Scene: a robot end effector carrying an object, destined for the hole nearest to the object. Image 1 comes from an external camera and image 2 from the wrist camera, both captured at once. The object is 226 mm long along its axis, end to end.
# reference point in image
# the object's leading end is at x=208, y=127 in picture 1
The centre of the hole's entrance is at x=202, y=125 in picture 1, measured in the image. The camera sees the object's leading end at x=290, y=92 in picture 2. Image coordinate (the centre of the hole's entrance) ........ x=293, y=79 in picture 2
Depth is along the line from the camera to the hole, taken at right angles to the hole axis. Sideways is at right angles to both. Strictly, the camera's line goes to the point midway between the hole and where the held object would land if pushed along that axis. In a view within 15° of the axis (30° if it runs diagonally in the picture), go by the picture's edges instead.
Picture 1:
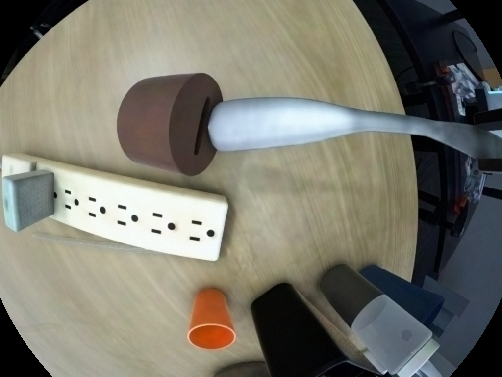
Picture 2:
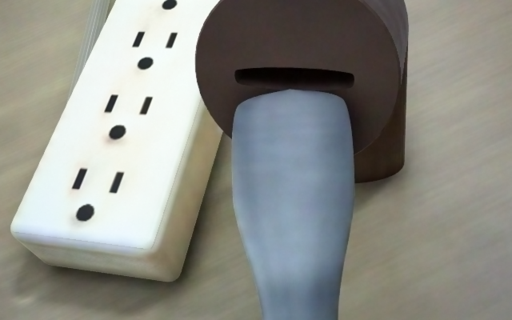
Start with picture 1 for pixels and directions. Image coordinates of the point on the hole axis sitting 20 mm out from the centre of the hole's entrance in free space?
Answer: x=246, y=131
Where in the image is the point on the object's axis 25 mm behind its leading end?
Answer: x=266, y=122
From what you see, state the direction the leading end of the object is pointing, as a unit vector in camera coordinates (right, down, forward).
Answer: [-0.98, -0.01, 0.20]
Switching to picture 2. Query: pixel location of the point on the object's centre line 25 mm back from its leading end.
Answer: x=291, y=157
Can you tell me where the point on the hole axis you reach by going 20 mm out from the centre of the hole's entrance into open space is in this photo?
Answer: x=270, y=123
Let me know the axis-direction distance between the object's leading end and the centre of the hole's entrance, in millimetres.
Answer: 2.1
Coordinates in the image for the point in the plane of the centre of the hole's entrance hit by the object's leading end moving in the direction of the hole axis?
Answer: x=292, y=88
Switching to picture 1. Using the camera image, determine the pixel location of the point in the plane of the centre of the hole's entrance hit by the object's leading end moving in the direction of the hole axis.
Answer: x=204, y=126
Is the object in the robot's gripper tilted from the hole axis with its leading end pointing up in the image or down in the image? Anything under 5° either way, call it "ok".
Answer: down
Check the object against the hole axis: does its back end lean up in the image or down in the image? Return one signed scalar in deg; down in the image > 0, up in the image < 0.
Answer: -12
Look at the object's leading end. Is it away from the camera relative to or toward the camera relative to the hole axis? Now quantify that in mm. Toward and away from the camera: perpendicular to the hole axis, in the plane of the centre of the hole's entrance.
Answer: 2.0 mm away
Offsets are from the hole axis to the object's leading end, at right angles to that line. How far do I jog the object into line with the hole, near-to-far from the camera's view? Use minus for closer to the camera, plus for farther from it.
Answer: -2.0 mm
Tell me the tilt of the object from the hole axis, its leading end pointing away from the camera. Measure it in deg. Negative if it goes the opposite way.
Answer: -4
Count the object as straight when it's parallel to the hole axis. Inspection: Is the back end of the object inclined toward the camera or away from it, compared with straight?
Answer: The back end is inclined 4° away from the camera.
